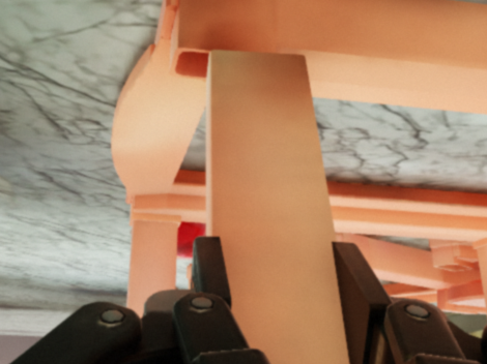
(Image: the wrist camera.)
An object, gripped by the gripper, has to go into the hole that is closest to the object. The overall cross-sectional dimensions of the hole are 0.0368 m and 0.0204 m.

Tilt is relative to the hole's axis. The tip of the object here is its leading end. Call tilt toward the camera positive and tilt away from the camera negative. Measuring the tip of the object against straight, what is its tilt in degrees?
-19°
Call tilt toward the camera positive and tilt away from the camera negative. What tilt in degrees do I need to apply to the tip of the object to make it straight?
+19°
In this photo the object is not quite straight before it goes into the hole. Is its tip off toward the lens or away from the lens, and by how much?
Away from the lens, 19°
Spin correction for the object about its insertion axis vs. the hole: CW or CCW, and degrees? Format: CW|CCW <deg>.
CW 6
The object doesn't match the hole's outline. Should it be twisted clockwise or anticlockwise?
clockwise
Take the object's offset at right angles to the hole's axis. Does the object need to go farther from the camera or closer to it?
Farther from the camera, by 11.2 mm.
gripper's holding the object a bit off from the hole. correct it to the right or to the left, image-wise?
to the left
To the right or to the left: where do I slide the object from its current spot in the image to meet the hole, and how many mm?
To the left, 13.0 mm
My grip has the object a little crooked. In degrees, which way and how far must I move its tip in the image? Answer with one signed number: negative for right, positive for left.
-2°
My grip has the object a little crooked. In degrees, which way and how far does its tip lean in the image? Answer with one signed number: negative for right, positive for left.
2°
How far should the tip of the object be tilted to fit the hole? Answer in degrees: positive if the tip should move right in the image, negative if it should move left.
+2°
